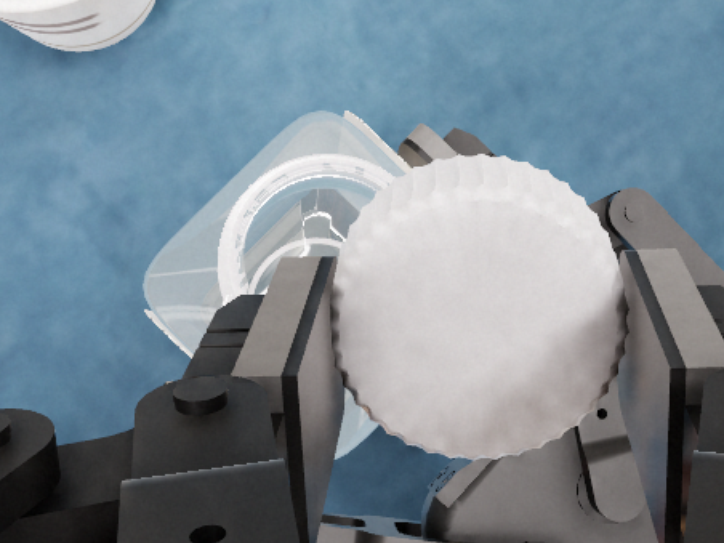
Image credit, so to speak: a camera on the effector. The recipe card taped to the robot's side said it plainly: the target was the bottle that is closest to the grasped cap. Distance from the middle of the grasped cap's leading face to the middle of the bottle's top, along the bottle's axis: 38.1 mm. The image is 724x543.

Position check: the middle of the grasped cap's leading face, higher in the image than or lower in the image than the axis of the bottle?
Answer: Lower
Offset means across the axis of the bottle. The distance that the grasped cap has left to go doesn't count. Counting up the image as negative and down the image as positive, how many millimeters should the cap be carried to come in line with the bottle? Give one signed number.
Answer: -7.4 mm
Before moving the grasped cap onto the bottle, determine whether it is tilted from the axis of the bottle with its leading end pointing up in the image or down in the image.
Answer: Up
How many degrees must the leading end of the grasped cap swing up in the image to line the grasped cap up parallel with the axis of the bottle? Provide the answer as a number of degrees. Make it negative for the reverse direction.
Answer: -26
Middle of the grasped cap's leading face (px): (476, 287)
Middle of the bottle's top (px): (330, 254)
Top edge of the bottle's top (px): (331, 160)
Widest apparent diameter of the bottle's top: 192 px
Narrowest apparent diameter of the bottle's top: 187 px
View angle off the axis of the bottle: 5°
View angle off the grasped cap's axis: 23°
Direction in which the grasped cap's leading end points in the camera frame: [-0.01, -0.32, 0.95]
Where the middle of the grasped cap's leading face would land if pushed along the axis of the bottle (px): (444, 301)
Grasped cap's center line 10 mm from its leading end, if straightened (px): (487, 282)
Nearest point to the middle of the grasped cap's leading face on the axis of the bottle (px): (335, 229)
